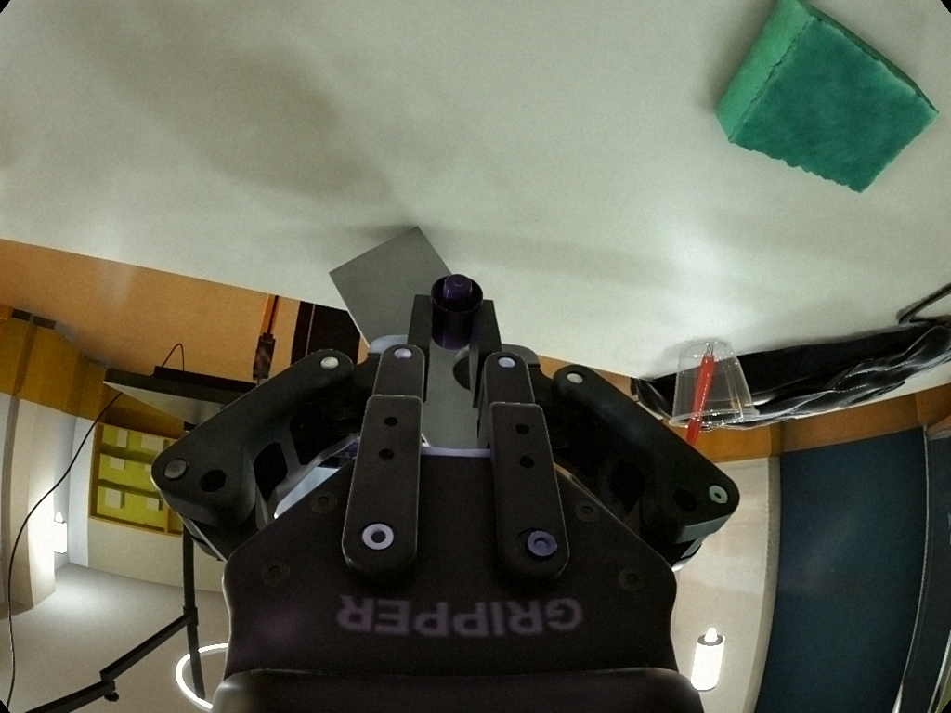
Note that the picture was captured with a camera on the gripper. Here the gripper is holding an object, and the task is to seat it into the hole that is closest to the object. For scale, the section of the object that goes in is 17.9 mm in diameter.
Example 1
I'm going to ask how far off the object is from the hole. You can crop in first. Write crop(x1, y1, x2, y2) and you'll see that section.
crop(360, 240, 540, 420)
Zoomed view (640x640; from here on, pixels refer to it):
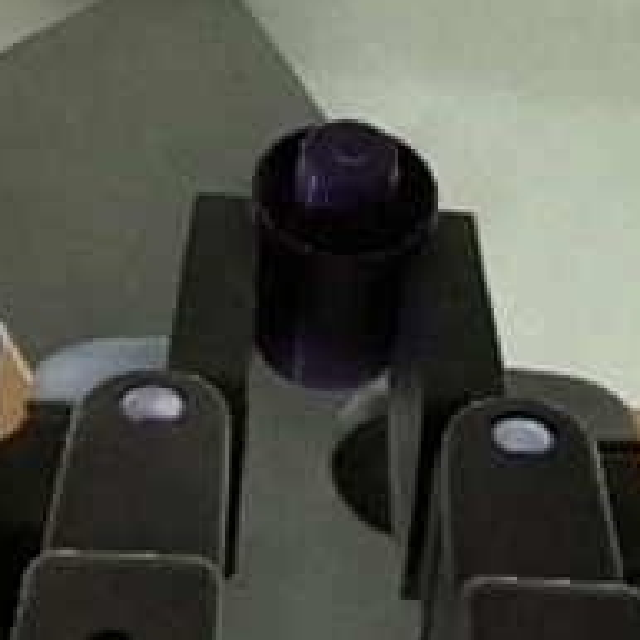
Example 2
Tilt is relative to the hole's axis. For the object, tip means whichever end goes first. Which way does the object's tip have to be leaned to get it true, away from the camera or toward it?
Away
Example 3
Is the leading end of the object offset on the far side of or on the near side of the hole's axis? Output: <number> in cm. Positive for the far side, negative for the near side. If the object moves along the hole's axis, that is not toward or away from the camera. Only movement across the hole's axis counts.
0.29
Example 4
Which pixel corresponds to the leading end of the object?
(326, 332)
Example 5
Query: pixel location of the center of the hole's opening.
(414, 455)
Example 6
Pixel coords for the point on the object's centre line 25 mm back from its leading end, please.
(346, 180)
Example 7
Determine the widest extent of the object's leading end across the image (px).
147 px
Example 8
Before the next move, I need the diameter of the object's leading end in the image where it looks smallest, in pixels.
118 px
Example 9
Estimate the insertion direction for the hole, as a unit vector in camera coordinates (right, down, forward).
[-0.09, 0.29, 0.95]
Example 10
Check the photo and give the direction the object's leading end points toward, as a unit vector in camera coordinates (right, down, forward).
[-0.13, 0.55, 0.83]
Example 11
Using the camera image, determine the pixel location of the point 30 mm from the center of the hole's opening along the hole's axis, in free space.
(438, 385)
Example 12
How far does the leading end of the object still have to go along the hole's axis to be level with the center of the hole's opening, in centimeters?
3.11 cm
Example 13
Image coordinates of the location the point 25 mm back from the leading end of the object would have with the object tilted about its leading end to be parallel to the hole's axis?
(334, 242)
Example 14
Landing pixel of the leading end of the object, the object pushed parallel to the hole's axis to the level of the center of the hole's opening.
(318, 413)
